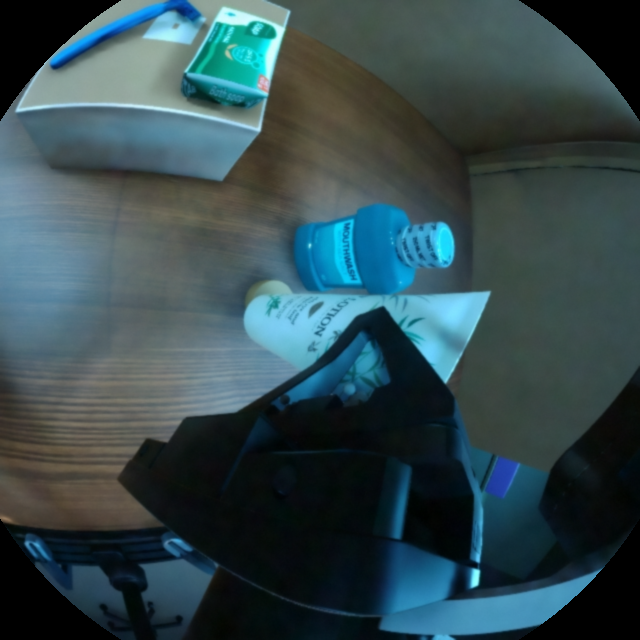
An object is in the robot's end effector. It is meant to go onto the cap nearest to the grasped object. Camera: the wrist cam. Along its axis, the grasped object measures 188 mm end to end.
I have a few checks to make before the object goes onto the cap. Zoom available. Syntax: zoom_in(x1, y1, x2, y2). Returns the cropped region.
zoom_in(190, 160, 490, 460)
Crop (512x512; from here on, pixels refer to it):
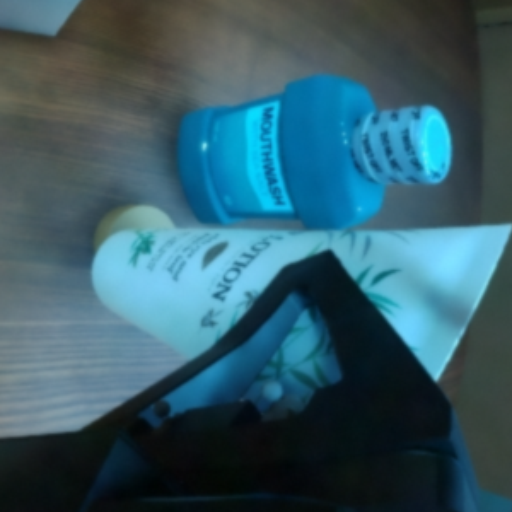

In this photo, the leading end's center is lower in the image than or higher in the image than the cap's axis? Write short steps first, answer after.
Leading end at (132, 272), cap at (144, 245)
Gap along the axis ≈ 7.5 mm
Pushed straight on, it lands at (127, 271)
Its miss has a component of 28.4 px toward the bottom of the picture
Scale that way ≈ 1.75 px/mm
Offset = 28.4 / 1.75 = 16.2 mm
Answer: Lower

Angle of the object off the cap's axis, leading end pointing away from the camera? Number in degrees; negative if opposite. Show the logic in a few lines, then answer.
If it were straight, the object would be seen about 26° from end-on
It's seen about 22° from end-on
Its tail end leans 26 - 22 = 4° nearer to the camera, so its leading end points further from the camera
Answer: +4

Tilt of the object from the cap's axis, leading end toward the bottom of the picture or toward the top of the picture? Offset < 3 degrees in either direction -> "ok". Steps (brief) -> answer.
Leading end at (132, 272)
50 mm back along its center line: (172, 280)
If it were straight, that would be at (178, 284)
The difference has a component of 3.0 px toward the top of the picture
At about 2.19 px/mm, that's 3.0 / 2.19 = 1.4 mm
Its tail end leans asin(1.4 / 50) = 2° that way, so its leading end points toward the bottom of the picture
Answer: ok

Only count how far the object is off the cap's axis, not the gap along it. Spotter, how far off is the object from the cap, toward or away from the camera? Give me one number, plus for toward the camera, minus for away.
+7.8 mm

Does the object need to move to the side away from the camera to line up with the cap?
Yes

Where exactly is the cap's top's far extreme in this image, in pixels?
(178, 252)

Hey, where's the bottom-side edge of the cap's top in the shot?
(136, 285)

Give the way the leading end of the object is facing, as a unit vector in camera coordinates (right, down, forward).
[-0.54, -0.08, 0.84]

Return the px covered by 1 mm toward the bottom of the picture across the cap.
1.7

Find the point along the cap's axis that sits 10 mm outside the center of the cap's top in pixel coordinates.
(152, 246)
